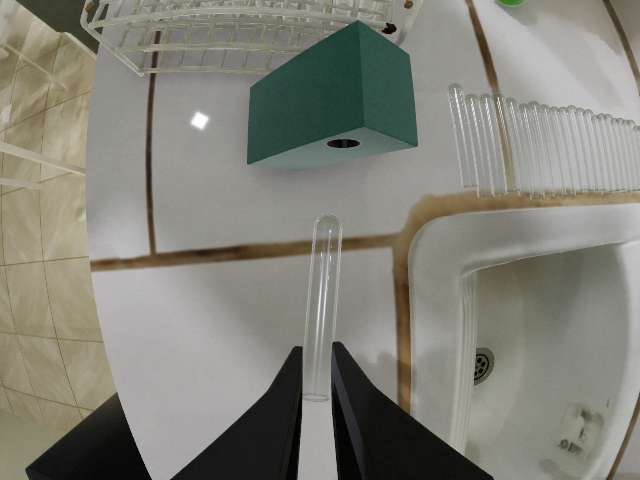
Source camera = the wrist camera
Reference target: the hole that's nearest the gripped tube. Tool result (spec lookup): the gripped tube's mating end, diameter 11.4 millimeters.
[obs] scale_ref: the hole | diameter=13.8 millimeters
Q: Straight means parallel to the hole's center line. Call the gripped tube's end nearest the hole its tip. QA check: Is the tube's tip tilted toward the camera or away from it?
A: The tip is tilted 18° away from the camera.

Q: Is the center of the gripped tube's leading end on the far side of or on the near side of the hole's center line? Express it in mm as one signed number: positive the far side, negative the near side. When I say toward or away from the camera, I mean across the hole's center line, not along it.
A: 1.5

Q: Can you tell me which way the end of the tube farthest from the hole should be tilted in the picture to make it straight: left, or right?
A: Right

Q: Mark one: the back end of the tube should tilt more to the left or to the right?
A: right
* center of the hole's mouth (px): (343, 143)
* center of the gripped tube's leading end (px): (329, 214)
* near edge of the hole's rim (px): (343, 139)
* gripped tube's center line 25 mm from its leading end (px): (324, 275)
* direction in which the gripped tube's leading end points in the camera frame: [0.08, -0.96, 0.28]
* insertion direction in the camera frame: [-0.01, -1.00, -0.03]
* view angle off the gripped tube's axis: 69 deg
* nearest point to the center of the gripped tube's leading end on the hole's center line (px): (344, 214)
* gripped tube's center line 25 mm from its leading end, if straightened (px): (329, 275)
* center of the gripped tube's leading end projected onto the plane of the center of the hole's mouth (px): (328, 144)
